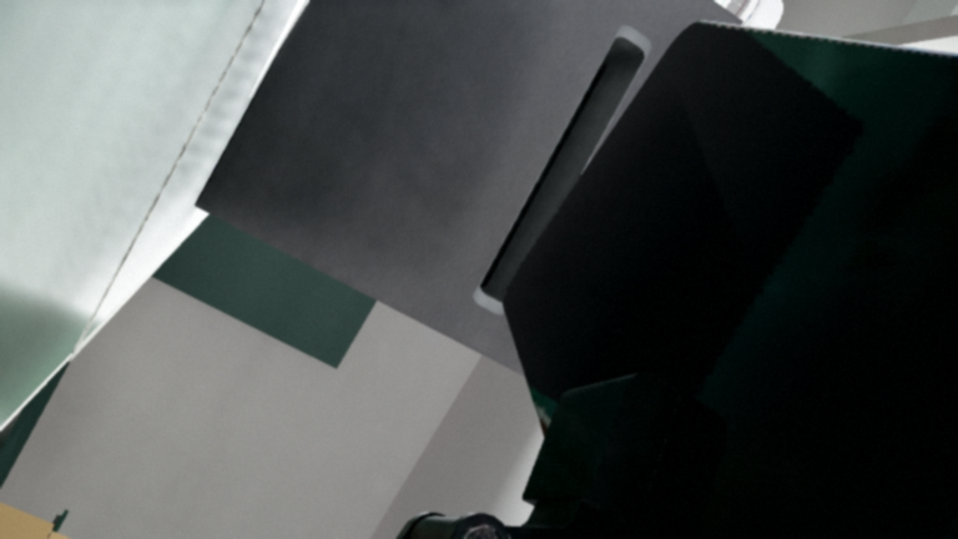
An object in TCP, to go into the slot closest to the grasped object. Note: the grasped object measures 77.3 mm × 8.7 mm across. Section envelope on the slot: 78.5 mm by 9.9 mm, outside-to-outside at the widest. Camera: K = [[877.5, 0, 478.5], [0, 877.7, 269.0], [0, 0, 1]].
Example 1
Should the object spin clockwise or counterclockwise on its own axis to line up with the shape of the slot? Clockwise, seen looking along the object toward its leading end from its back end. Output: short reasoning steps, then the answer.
Across its leading end, its midline runs from x=520, y=291 to x=691, y=42
Matched to the slot, that would run from x=524, y=293 to x=687, y=39
So it's rolled about 2° clockwise
Final answer: Counterclockwise

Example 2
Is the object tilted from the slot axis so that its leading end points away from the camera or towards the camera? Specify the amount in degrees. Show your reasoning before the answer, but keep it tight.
Leading end at x=602, y=171
50 mm back along its center line: x=664, y=229
If it were straight, that would be at x=706, y=178
The difference has a component of 33.2 px towards the camera
At about 5.2 px/mm, that's 33.2 / 5.2 = 6.4 mm
Its back end leans asin(6.4 / 50) = 7° that way, so its leading end points away from the camera
Final answer: 7 degrees away

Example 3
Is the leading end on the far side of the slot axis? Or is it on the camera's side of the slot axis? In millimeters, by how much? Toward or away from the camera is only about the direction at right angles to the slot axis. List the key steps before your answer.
Leading end at x=602, y=171, slot at x=562, y=170
Gap along the axis ≈ 34.7 mm
Pushed straight in, it lands at x=555, y=168
Its miss has a component of 7.3 px towards the camera
Scale that way ≈ 3.53 px/mm
Offset = 7.3 / 3.53 = 2.1 mm
Final answer: 2.1 mm to the camera's side

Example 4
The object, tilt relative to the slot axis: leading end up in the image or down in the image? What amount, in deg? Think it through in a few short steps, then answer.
Leading end at x=602, y=171
50 mm back along its center line: x=664, y=229
If it were straight, that would be at x=706, y=178
The difference has a component of 54.0 px down in the image
At about 5.69 px/mm, that's 54.0 / 5.69 = 9.5 mm
Its back end leans asin(9.5 / 50) = 11° that way, so its leading end points up in the image
Final answer: 11 degrees up

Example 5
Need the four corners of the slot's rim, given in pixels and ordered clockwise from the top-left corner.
x=618, y=33, x=647, y=52, x=508, y=306, x=477, y=290

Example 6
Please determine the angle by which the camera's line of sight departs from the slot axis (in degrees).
19

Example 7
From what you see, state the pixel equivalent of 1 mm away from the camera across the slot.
3.5

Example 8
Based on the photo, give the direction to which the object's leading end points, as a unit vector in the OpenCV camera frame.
[-0.09, -0.31, 0.95]

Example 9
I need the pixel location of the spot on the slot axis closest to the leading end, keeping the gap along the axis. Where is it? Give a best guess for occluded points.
x=611, y=174
